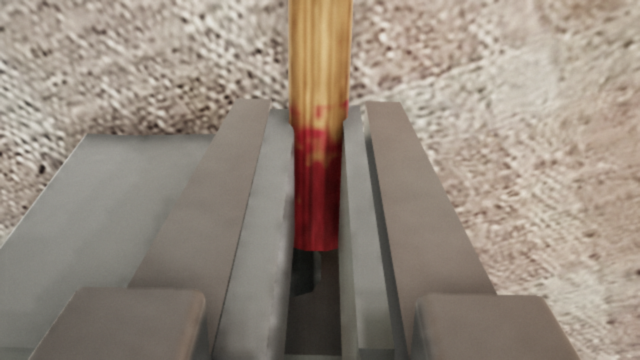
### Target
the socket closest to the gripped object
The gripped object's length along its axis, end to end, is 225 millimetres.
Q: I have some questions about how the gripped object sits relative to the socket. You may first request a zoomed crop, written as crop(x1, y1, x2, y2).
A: crop(140, 0, 500, 360)
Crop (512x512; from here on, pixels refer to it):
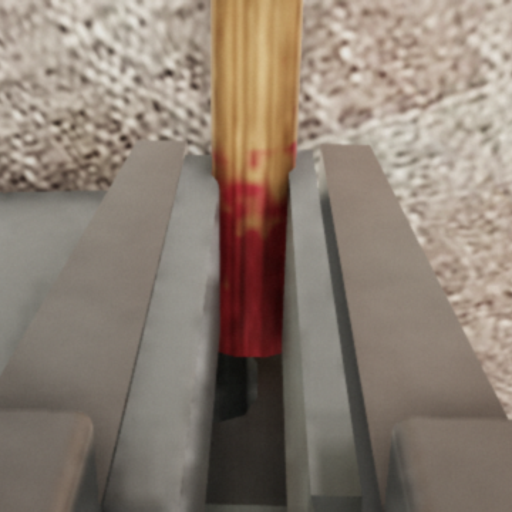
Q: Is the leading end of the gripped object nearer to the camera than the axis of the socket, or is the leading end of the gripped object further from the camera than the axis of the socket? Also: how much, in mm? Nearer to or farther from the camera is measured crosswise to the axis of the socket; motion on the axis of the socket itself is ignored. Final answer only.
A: further, 1.6 mm
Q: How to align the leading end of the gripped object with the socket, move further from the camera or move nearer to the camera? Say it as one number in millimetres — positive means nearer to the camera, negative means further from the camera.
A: 1.6
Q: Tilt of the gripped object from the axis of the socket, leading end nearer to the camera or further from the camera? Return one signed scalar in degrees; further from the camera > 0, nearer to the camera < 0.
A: 1
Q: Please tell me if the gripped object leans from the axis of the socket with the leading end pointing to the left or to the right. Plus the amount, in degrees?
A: left, 1°
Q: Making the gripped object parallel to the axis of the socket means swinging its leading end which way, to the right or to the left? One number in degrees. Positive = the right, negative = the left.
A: 1
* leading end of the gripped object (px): [250, 341]
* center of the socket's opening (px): [193, 379]
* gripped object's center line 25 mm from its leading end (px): [255, 69]
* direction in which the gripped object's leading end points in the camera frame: [-0.02, 0.84, 0.54]
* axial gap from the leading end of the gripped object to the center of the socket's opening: 2.8 mm
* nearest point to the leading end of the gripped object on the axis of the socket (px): [192, 354]
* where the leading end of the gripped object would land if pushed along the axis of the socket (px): [250, 366]
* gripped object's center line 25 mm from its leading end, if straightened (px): [251, 66]
